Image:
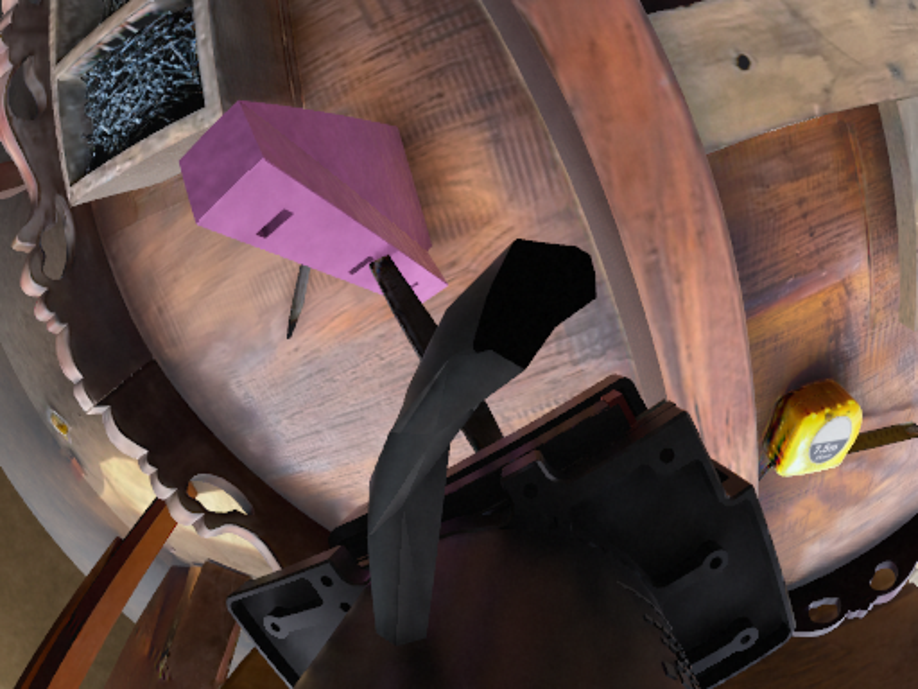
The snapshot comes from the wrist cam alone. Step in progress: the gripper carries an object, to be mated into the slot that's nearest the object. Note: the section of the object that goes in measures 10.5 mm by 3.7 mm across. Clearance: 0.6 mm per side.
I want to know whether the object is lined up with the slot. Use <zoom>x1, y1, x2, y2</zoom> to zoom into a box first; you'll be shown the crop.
<zoom>300, 180, 480, 360</zoom>
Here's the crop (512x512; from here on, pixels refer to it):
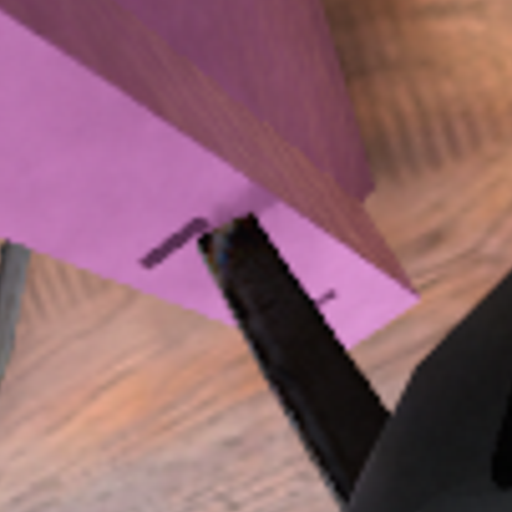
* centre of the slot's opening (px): [174, 242]
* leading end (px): [224, 229]
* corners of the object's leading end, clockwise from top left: [195, 237], [252, 210], [252, 221], [196, 249]
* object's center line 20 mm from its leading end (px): [292, 345]
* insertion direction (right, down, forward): [-0.52, -0.84, 0.16]
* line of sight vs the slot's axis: 65 deg
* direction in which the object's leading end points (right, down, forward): [-0.52, -0.84, 0.16]
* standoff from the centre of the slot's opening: 1.3 mm
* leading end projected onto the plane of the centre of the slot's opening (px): [220, 222]
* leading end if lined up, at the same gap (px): [178, 250]
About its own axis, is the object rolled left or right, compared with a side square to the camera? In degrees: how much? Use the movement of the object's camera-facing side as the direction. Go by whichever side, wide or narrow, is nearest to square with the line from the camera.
Hard to tell from this view: somewhere between 6 deg left and 26 deg right. A closer look or another angle would help.
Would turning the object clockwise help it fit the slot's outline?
No.
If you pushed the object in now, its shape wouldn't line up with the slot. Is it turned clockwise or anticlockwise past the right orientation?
It's turned clockwise past it.
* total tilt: 0 deg
